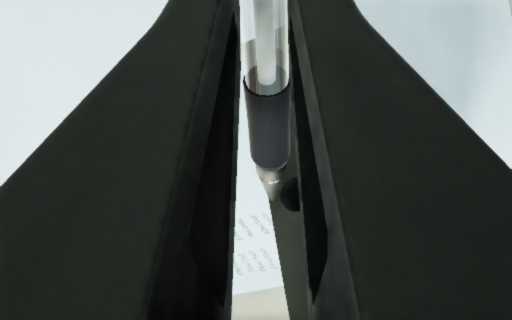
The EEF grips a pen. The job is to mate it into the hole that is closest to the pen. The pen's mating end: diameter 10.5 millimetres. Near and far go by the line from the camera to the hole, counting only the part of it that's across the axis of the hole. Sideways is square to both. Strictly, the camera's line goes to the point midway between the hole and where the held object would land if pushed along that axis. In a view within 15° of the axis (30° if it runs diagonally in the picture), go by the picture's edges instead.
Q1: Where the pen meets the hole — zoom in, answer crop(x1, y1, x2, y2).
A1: crop(140, 100, 320, 280)
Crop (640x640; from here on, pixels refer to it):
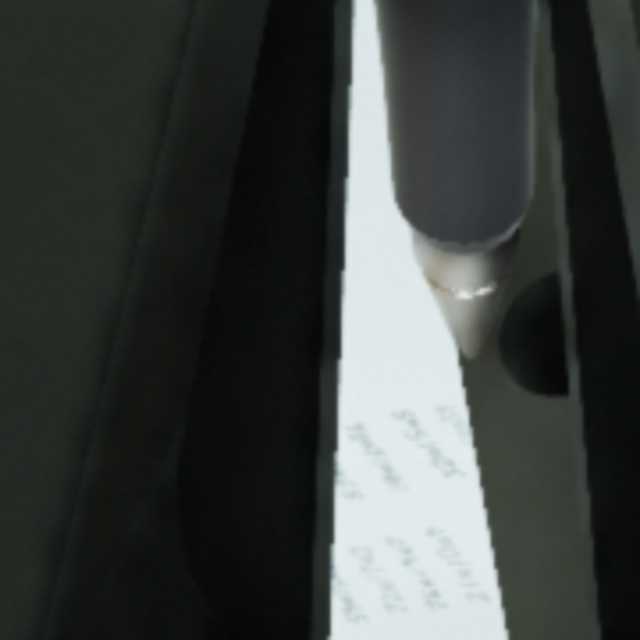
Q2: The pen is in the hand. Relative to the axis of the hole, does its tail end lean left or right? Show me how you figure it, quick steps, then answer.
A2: Leading end at (470, 354)
30 mm back along its center line: (461, 145)
If it were straight, that would be at (313, 193)
The difference has a component of 141.1 px right
At about 13.78 px/mm, that's 141.1 / 13.78 = 10.2 mm
Its tail end leans asin(10.2 / 30) = 20° that way, so its leading end points left
Final answer: Right
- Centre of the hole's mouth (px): (562, 332)
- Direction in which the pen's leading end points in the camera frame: [0.05, 0.56, 0.82]
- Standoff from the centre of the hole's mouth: 1.4 mm
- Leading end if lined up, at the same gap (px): (556, 325)
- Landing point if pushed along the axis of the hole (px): (477, 360)
